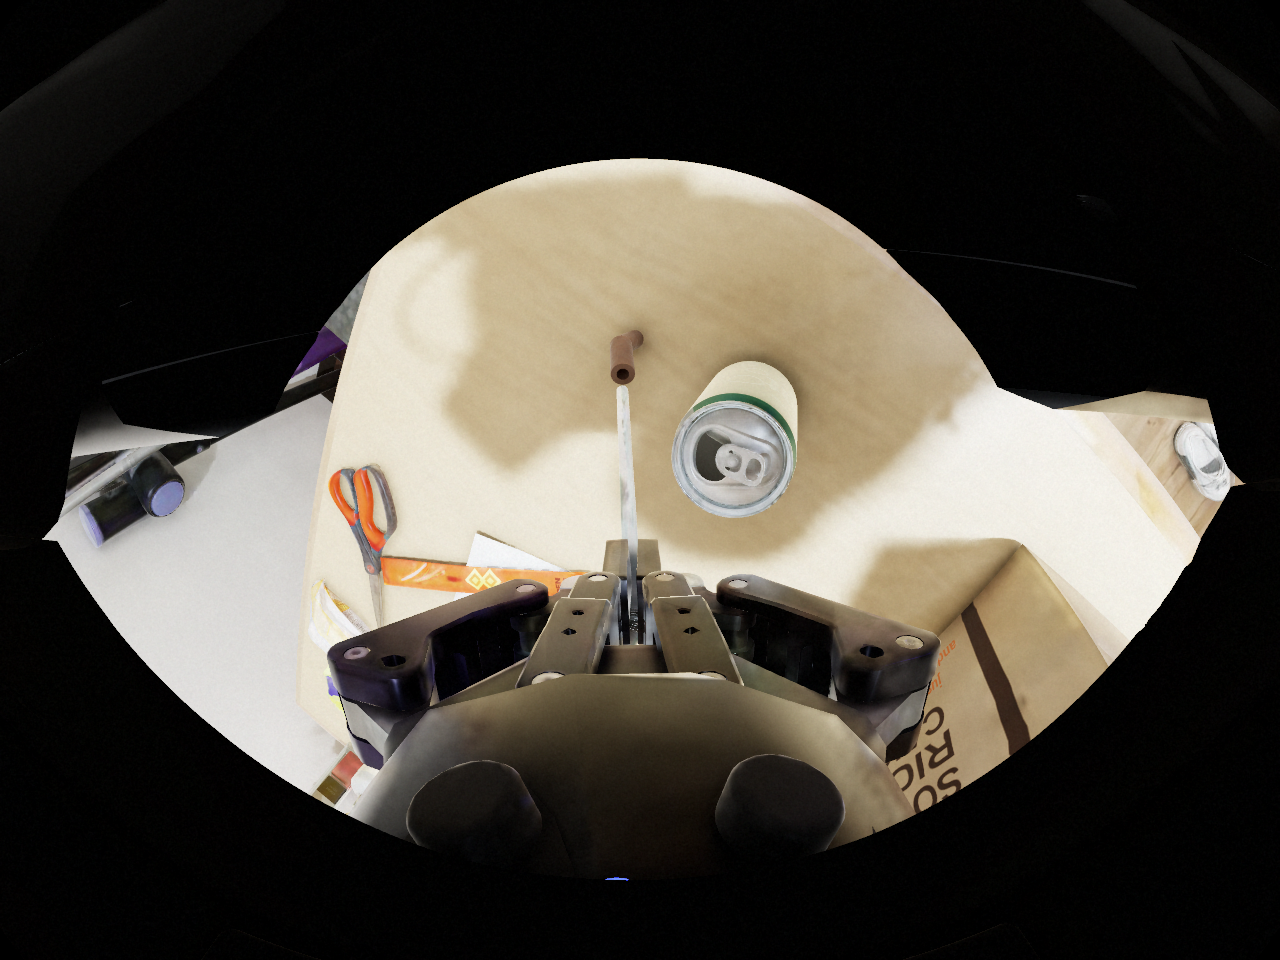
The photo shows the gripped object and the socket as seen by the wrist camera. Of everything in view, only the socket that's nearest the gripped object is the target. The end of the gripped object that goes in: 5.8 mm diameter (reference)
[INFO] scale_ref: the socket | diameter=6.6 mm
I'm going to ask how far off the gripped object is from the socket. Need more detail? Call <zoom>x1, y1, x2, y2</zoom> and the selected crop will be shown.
<zoom>560, 350, 660, 450</zoom>
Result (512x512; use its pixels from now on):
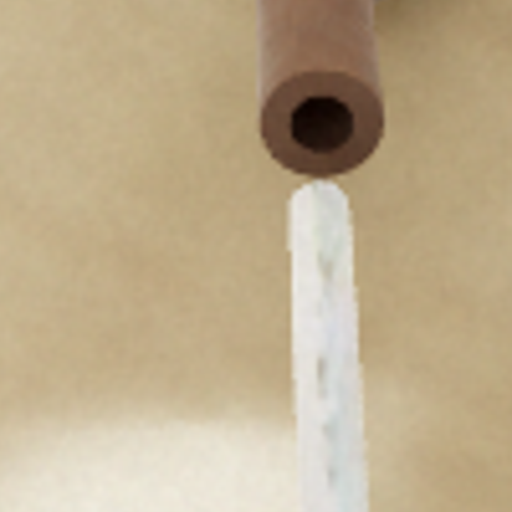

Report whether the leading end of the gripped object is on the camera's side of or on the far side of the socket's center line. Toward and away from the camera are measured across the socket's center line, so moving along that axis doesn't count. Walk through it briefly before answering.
Leading end at [319, 207], socket at [321, 124]
Gap along the axis ≈ 13.6 mm
Pushed straight in, it lands at [315, 141]
Its miss has a component of 17.4 px away from the camera
Scale that way ≈ 8.48 px/mm
Offset = 17.4 / 8.48 = 2.1 mm
So: Far side

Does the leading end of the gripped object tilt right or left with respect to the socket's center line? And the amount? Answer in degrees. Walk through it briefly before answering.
Leading end at [319, 207]
30 mm back along its center line: [326, 375]
If it were straight, that would be at [329, 374]
The difference has a component of 2.5 px left
At about 11.11 px/mm, that's 2.5 / 11.11 = 0.2 mm
Its back end leans asin(0.2 / 30) = 0° that way
So: 0 deg

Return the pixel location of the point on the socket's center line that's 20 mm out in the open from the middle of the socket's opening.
[328, 221]

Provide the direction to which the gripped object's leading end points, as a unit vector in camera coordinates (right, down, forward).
[-0.05, -0.64, 0.77]
